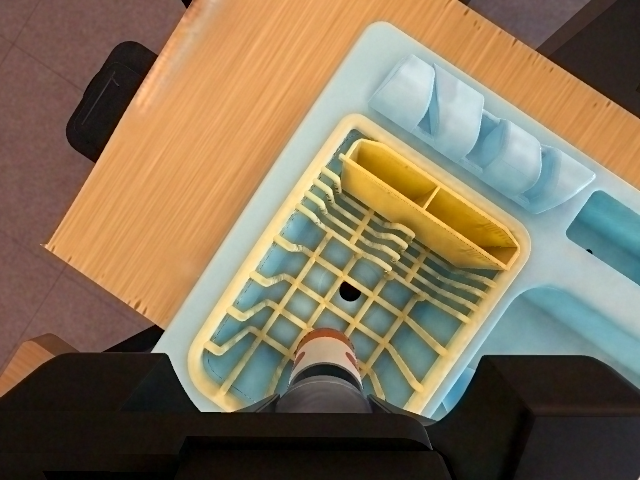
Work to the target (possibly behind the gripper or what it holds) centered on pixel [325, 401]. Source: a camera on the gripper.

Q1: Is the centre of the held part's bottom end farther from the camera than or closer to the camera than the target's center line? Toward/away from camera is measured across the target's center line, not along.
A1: closer

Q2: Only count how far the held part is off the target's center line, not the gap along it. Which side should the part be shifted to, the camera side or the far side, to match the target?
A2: The far side, 9 mm.

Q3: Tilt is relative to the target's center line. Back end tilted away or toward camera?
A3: away

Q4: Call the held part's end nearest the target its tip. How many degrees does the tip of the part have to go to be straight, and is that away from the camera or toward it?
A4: 12°, away from the camera

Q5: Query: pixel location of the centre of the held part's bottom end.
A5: [323, 412]

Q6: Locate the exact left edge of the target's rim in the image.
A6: [287, 399]

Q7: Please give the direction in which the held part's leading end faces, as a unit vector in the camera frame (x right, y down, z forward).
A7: [0.00, -0.24, 0.97]

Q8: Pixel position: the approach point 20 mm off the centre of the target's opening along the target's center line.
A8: [324, 426]

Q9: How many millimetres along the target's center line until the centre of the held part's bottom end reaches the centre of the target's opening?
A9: 23 mm

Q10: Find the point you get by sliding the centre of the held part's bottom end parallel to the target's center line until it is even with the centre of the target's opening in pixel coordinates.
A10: [324, 385]
